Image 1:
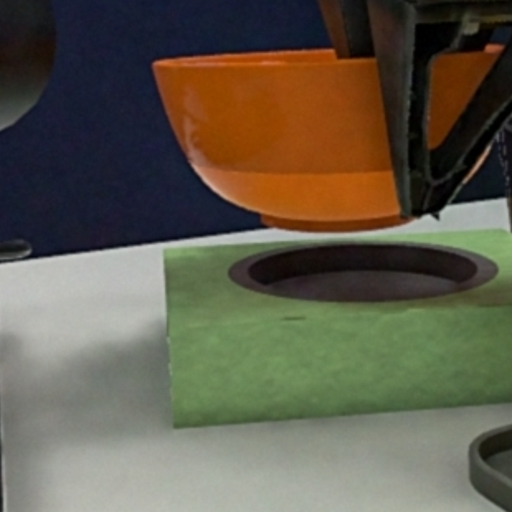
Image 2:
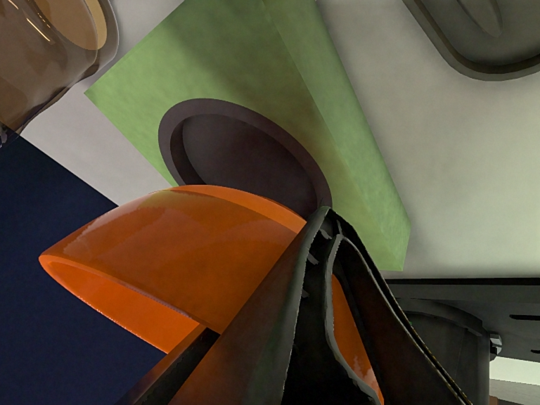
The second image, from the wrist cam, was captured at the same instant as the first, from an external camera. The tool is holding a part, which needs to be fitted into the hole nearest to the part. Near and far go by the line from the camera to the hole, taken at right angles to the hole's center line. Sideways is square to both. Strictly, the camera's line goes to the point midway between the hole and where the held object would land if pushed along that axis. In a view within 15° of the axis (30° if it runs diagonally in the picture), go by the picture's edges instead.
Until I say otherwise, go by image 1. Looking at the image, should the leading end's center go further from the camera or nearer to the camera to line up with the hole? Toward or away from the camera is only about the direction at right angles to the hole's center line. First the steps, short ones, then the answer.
Image 1: leading end at (338, 217), hole at (361, 267)
Image 2: leading end at (266, 234), hole at (240, 184)
Let g be the gap along the axis, d the offset away from image 1's camera, and s the offset to the right in image 1
s ≈ -7.4 mm
In image 1 it looks 17.0 mm out along the axis: 0.97 g + 0.23 d = 17.0
In image 2 it looks 21.7 mm across the axis (right is positive): -0.66 d - 0.75 s = 21.7
Solving: g = 23.3 mm, d = -24.5 mm
Answer: Further
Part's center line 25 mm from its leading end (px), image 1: (336, 143)
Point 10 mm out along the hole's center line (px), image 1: (360, 240)
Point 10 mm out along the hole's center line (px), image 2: (230, 198)
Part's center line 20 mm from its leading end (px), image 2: (246, 273)
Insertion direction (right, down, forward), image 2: [0.41, -0.72, 0.56]
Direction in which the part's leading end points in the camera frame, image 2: [0.40, -0.72, 0.56]
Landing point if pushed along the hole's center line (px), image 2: (286, 197)
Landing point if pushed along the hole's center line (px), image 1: (340, 284)

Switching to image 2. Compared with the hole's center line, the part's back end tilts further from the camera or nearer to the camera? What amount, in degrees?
0°
